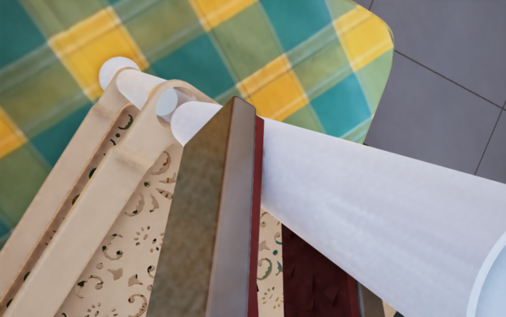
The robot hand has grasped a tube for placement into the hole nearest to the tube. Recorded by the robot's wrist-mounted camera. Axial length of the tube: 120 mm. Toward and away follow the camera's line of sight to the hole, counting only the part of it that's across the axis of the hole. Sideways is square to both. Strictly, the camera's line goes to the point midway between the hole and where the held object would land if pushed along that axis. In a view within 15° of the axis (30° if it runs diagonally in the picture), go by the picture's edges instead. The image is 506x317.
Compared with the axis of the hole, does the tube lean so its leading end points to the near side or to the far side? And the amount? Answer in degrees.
Far side, 1°

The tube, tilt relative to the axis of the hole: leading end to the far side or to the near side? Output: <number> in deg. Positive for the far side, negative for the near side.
+1

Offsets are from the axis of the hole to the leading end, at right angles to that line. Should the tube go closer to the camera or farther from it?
Closer

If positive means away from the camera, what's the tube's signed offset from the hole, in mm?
+3.3 mm

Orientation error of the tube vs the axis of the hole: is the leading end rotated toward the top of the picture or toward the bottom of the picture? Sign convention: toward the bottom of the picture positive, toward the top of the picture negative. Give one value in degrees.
+2

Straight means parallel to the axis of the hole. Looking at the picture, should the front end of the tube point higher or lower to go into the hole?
higher
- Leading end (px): (192, 123)
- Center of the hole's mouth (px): (178, 109)
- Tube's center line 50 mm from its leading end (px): (249, 152)
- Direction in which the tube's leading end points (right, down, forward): [-0.39, -0.20, 0.90]
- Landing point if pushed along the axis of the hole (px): (184, 118)
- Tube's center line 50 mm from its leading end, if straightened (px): (249, 158)
